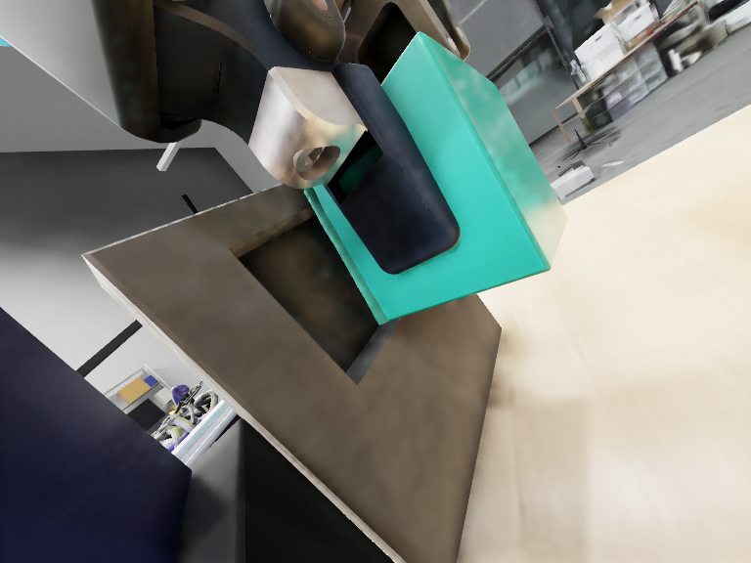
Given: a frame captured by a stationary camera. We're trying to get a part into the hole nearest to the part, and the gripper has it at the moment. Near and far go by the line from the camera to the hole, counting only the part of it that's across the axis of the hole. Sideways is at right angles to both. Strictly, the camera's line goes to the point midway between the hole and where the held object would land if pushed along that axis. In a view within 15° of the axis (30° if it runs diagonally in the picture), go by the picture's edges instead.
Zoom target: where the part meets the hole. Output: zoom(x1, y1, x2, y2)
zoom(110, 10, 540, 440)
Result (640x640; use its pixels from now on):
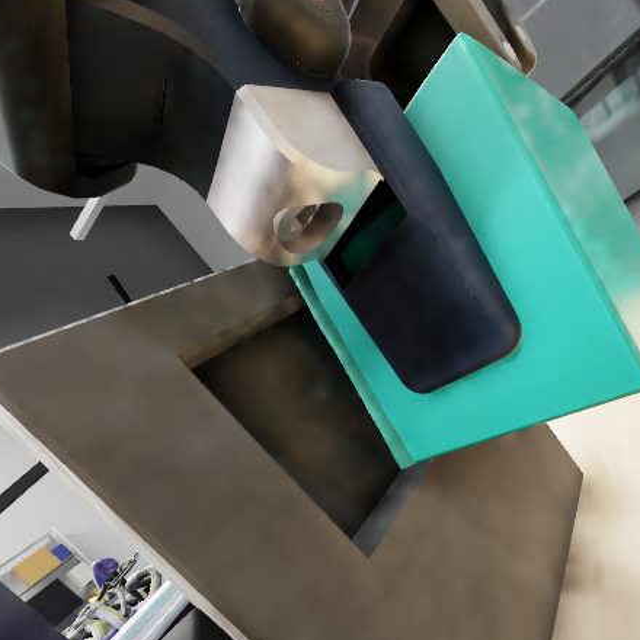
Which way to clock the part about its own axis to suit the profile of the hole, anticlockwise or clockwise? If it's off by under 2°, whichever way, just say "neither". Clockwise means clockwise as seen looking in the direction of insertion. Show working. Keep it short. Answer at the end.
Across its leading end, its midline runs from (364, 265) to (454, 424)
Matched to the hole, that would run from (351, 269) to (463, 415)
So it's rolled about 13° clockwise
Answer: Anticlockwise
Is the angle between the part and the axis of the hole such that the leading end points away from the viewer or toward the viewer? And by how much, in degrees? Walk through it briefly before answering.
Leading end at (409, 345)
30 mm back along its center line: (514, 271)
If it were straight, that would be at (515, 270)
The difference has a component of 0.6 px toward the viewer
At about 2.1 px/mm, that's 0.6 / 2.1 = 0.3 mm
Its back end leans asin(0.3 / 30) = 1° that way, so its leading end points away from the viewer
Answer: 1° away
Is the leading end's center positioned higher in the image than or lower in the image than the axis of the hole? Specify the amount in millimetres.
1.7 mm higher
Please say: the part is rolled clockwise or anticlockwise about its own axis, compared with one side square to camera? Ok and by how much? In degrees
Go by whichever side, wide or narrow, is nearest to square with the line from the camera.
8° clockwise
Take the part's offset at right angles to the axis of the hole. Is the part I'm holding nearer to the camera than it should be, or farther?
It's farther than it should be.
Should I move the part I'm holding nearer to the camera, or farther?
I should move it nearer.
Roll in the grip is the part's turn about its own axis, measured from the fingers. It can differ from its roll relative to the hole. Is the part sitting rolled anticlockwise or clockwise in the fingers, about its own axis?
Clockwise
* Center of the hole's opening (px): (359, 390)
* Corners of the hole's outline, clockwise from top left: (176, 354), (353, 266), (464, 410), (367, 562)
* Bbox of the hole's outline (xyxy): [176, 266, 464, 562]
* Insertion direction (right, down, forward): [-0.61, 0.34, 0.71]
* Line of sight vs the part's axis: 51°
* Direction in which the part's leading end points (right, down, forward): [-0.61, 0.33, 0.72]
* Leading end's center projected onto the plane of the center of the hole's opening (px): (405, 348)
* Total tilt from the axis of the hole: 1°
